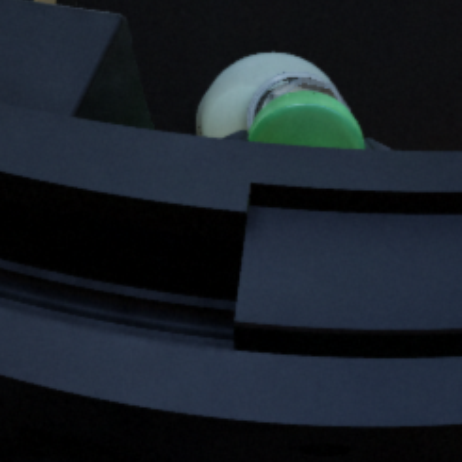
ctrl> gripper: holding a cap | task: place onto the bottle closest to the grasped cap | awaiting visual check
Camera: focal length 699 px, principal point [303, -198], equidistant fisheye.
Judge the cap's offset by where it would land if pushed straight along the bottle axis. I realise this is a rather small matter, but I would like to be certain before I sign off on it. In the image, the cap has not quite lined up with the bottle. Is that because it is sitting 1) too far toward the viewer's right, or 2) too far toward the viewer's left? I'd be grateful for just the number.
2

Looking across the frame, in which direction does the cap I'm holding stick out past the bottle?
To the left.

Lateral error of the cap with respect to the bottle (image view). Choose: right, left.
Left

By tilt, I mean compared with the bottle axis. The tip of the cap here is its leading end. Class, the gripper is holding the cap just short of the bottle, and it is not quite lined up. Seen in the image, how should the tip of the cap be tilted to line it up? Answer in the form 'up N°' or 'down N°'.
down 10°

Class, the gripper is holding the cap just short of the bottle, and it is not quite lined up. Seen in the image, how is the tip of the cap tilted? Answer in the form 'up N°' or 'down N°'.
up 10°

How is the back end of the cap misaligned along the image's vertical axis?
Tilted down

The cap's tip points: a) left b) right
b

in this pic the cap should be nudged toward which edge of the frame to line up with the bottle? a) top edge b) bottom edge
a
